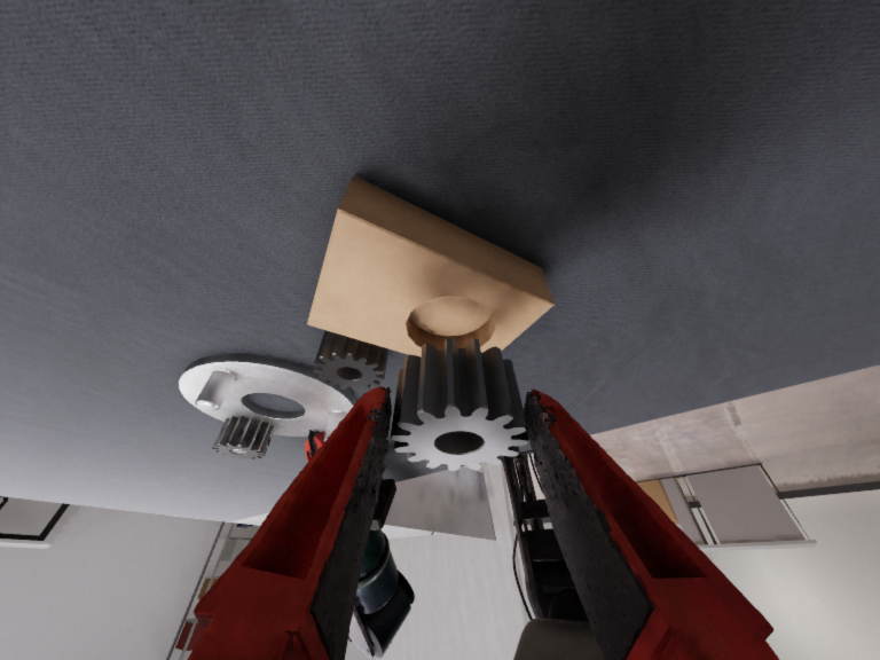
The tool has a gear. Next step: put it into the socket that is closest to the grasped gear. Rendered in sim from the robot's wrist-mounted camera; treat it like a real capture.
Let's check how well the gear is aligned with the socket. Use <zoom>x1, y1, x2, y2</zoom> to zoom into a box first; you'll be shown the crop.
<zoom>280, 210, 650, 580</zoom>
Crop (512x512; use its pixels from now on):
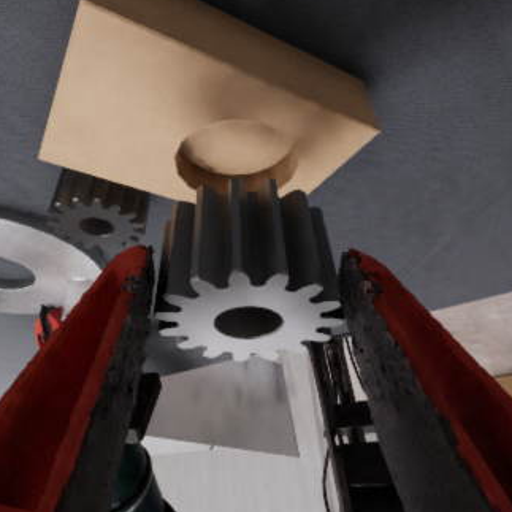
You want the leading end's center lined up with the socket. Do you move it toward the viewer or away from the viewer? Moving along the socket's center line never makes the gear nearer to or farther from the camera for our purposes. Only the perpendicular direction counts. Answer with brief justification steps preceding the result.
Leading end at (244, 231), socket at (236, 164)
Gap along the axis ≈ 36.7 mm
Pushed straight in, it lands at (241, 134)
Its miss has a component of 29.5 px toward the viewer
Scale that way ≈ 1.99 px/mm
Offset = 29.5 / 1.99 = 14.8 mm
Answer: Away
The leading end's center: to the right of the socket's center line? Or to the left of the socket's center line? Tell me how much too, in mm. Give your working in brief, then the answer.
Leading end at (244, 231), socket at (236, 164)
Gap along the axis ≈ 36.7 mm
Pushed straight in, it lands at (241, 134)
Its miss has a component of 5.5 px to the right
Scale that way ≈ 2.93 px/mm
Offset = 5.5 / 2.93 = 1.9 mm
Answer: Right, 1.9 mm
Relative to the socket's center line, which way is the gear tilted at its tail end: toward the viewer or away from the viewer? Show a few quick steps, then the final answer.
If it were straight, the gear would be seen about 59° from end-on
It's seen about 52° from end-on
Its tail end leans 59 - 52 = 7° toward the viewer, so its leading end points away from the viewer
Answer: Toward
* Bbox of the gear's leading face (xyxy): [165, 175, 324, 274]
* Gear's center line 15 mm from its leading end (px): (246, 281)
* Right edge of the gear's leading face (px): (324, 229)
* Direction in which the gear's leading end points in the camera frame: [0.01, -0.68, 0.73]
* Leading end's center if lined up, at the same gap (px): (238, 258)
